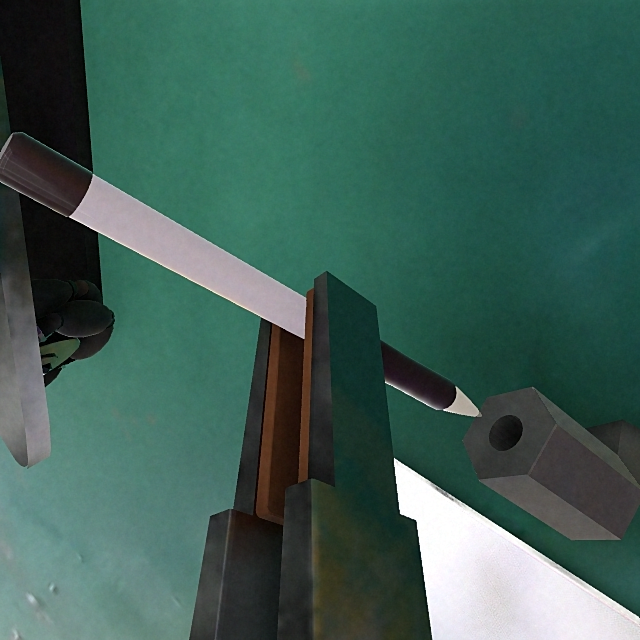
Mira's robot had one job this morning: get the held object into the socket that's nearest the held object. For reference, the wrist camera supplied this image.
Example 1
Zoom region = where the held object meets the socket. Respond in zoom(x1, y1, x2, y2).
zoom(370, 340, 520, 490)
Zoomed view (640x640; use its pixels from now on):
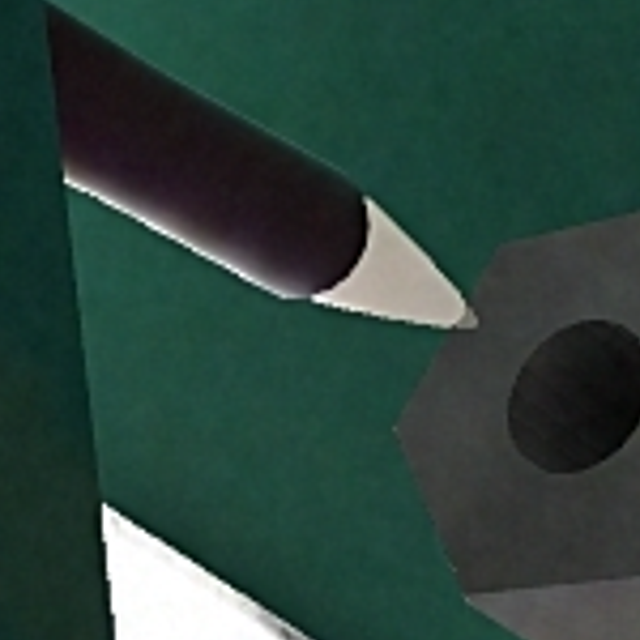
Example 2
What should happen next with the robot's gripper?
Swing the held object's back end 4° toward the top of the picture and 13° further from the camera, pivoting on its leading end. Then push it straight in.
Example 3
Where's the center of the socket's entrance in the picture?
[577, 395]
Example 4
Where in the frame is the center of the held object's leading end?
[473, 322]
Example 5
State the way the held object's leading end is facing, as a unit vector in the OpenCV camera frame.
[0.70, 0.39, 0.60]
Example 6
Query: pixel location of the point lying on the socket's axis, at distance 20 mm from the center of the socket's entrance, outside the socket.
[404, 270]
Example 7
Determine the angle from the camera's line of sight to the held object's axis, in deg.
34°
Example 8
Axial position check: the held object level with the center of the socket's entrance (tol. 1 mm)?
no
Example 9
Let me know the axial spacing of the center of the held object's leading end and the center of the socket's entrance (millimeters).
12 mm
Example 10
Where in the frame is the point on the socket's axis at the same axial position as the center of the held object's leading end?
[473, 320]
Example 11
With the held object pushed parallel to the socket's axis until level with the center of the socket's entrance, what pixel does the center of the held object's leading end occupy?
[578, 398]
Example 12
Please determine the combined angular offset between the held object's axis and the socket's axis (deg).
13°
